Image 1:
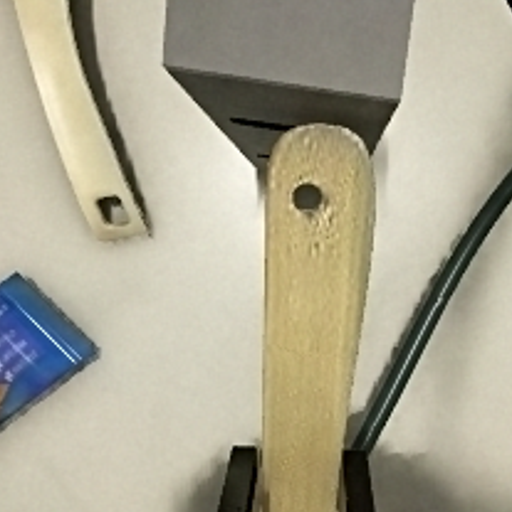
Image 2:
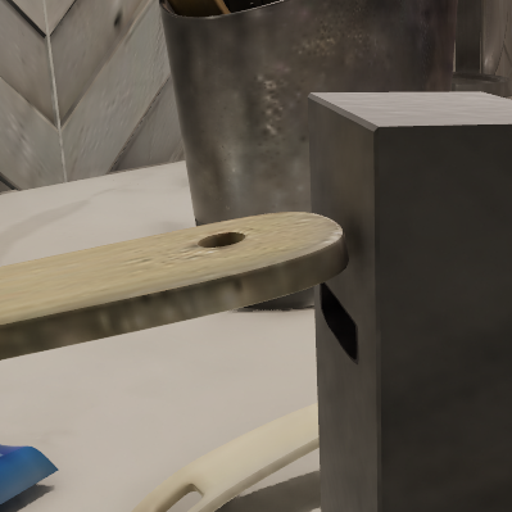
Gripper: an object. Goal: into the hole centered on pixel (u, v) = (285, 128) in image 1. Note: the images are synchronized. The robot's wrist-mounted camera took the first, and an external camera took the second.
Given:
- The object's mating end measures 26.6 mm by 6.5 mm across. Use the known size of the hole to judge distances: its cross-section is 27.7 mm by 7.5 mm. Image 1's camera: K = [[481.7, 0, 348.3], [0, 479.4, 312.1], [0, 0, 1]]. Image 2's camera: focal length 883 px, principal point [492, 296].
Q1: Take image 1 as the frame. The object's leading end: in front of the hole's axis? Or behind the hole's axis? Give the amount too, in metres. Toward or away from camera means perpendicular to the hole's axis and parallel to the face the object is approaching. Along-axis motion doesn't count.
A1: 0.0189 m in front
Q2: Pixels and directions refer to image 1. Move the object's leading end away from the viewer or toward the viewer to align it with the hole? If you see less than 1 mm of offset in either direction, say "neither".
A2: away
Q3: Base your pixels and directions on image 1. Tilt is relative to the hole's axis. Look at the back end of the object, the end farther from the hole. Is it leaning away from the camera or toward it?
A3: Away
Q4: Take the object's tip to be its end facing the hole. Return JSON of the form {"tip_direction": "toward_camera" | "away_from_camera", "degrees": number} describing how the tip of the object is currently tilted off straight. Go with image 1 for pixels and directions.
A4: {"tip_direction": "toward_camera", "degrees": 8}
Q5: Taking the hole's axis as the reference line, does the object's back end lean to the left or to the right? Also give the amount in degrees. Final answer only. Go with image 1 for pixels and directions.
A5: 4 degrees right
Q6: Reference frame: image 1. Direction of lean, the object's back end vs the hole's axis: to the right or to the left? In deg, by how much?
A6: 4 degrees right
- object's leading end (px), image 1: [324, 123]
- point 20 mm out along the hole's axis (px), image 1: [278, 200]
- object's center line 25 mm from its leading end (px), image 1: [319, 225]
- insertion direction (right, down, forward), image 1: [0.12, -0.98, -0.13]
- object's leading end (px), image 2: [340, 238]
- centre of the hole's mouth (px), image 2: [337, 320]
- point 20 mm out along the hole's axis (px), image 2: [222, 331]
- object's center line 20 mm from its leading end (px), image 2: [216, 266]
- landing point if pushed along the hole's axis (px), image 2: [350, 237]
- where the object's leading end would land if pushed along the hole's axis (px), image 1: [325, 117]
